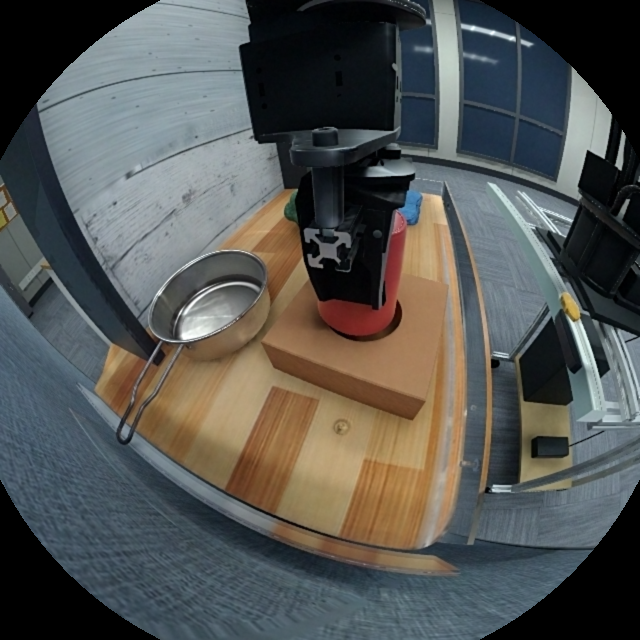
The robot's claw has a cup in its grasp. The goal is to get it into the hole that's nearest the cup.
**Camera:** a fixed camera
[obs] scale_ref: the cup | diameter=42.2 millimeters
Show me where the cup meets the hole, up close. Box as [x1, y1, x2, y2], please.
[290, 250, 440, 400]
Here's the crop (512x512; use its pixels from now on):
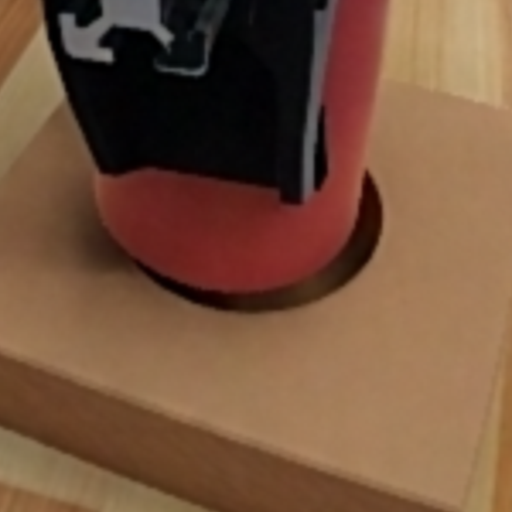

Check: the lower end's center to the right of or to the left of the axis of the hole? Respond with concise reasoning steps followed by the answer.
Lower end at (227, 184), hole at (250, 204)
Gap along the axis ≈ 3.0 mm
Pushed straight in, it lands at (227, 197)
Its miss has a component of 22.6 px to the left
Scale that way ≈ 6.2 px/mm
Offset = 22.6 / 6.2 = 3.6 mm
Final answer: Left

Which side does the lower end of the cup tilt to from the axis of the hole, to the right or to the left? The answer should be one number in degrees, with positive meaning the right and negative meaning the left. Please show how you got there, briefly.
Lower end at (227, 184)
10 mm back along its center line: (233, 139)
If it were straight, that would be at (227, 138)
The difference has a component of 6.5 px to the right
At about 6.64 px/mm, that's 6.5 / 6.64 = 1.0 mm
Its top leans asin(1.0 / 10) = 6° that way, so its lower end points to the left
Final answer: -6

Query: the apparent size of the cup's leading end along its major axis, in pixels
264 px

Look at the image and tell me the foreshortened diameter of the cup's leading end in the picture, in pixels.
194 px

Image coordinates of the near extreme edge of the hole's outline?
(249, 312)

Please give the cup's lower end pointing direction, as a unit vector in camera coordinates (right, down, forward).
[0.02, 0.63, 0.78]

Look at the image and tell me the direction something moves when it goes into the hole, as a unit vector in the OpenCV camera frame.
[0.11, 0.66, 0.75]
